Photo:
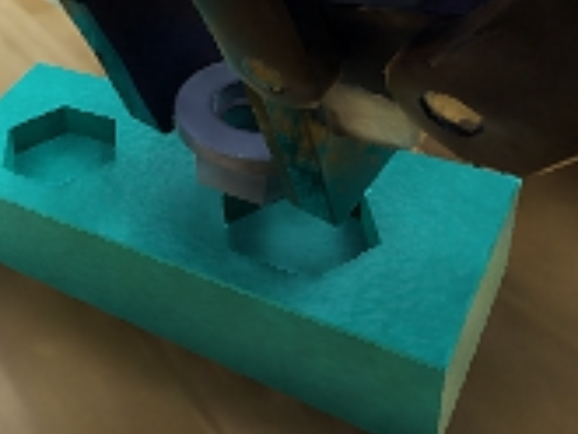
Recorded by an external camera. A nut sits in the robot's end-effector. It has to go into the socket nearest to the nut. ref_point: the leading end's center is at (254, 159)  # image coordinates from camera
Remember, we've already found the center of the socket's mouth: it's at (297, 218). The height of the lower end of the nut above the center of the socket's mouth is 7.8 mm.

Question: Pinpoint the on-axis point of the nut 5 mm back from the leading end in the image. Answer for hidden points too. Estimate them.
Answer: (254, 136)
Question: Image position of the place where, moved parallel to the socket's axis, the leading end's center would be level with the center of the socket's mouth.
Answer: (255, 194)
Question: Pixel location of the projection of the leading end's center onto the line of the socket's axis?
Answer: (297, 182)
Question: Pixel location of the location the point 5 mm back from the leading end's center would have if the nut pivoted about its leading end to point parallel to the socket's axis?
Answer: (253, 135)
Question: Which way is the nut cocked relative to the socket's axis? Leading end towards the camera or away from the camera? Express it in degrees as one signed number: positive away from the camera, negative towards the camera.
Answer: 4
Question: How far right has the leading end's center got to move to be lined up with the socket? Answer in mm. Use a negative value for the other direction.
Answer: 6.1
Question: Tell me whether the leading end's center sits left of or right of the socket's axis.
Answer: left
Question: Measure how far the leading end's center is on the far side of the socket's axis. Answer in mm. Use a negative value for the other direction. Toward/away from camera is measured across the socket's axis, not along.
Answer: 5.2
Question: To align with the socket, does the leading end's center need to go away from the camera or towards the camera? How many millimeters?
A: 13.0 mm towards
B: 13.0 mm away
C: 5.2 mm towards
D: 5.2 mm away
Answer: C
